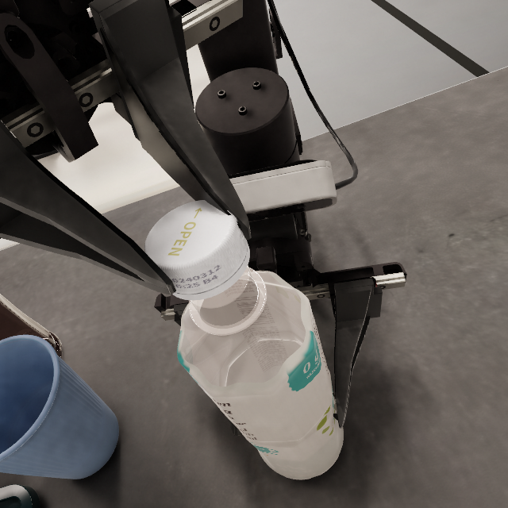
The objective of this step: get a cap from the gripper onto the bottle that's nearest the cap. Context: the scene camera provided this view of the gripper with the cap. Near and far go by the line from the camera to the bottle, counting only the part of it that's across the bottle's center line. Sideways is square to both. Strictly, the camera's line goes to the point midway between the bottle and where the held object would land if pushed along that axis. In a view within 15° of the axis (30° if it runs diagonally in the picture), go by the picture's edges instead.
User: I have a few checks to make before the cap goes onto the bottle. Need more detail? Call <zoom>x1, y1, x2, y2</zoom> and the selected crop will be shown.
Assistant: <zoom>90, 190, 290, 390</zoom>
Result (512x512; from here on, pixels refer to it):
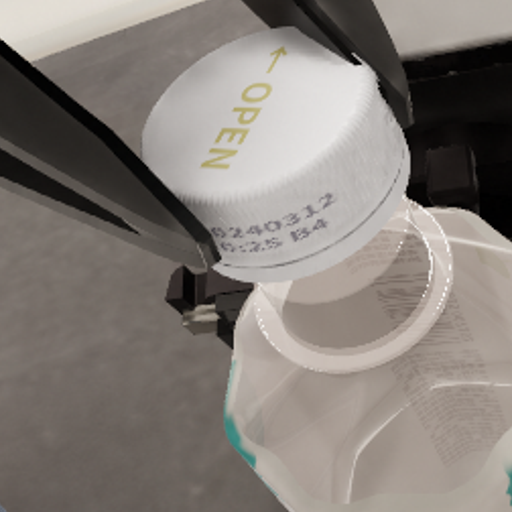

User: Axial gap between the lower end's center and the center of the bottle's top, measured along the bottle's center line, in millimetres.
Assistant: 15.1 mm

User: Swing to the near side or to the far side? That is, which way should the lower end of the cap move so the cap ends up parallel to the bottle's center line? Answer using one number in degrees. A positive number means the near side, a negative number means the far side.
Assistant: -6

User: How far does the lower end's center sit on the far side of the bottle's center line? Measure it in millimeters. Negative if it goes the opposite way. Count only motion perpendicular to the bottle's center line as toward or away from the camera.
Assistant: -4.6

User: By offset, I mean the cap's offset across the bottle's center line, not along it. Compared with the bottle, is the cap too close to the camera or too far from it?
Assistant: Too close

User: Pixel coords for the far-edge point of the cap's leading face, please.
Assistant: (264, 123)

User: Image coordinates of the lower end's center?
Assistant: (298, 188)

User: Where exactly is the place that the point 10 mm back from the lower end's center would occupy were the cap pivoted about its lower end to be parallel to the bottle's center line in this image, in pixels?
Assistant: (273, 140)

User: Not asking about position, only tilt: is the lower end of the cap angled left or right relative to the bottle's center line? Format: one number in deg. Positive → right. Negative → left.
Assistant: 1

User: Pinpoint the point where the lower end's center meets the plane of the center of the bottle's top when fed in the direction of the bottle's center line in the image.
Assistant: (332, 252)

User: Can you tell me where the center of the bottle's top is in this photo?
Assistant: (325, 227)

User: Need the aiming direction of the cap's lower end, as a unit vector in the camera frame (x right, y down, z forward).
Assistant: [0.28, 0.66, 0.69]
